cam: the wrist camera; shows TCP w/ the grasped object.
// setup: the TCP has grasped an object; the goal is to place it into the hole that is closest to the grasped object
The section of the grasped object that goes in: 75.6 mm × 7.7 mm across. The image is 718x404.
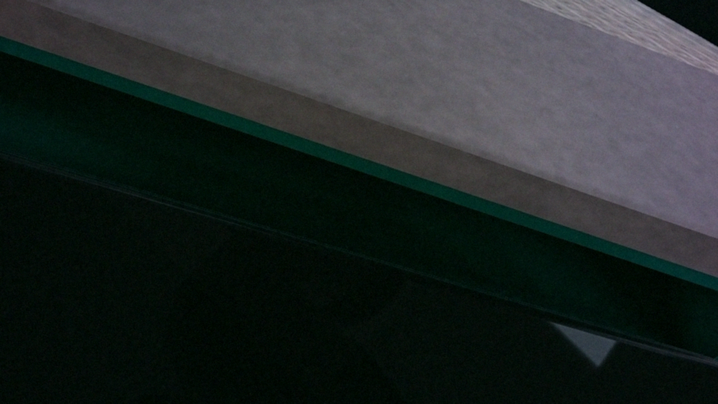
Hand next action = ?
Swing the object's tail end 6 deg toward the viewer, pivoting on its leading end. Move the object 2.6 mm to the left and 4.9 mm away from the viewer. Then guide it straight in.
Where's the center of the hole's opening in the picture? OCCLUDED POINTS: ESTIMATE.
[345, 223]
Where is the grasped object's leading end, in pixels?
[366, 273]
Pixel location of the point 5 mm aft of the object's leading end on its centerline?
[355, 331]
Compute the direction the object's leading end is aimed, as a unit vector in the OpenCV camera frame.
[0.16, -0.77, 0.62]
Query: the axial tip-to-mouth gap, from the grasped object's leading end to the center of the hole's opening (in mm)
9.2
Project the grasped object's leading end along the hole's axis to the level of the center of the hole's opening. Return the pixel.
[380, 191]
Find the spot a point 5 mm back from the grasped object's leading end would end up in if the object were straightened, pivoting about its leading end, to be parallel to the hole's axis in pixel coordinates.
[356, 327]
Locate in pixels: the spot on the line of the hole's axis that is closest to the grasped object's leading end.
[327, 303]
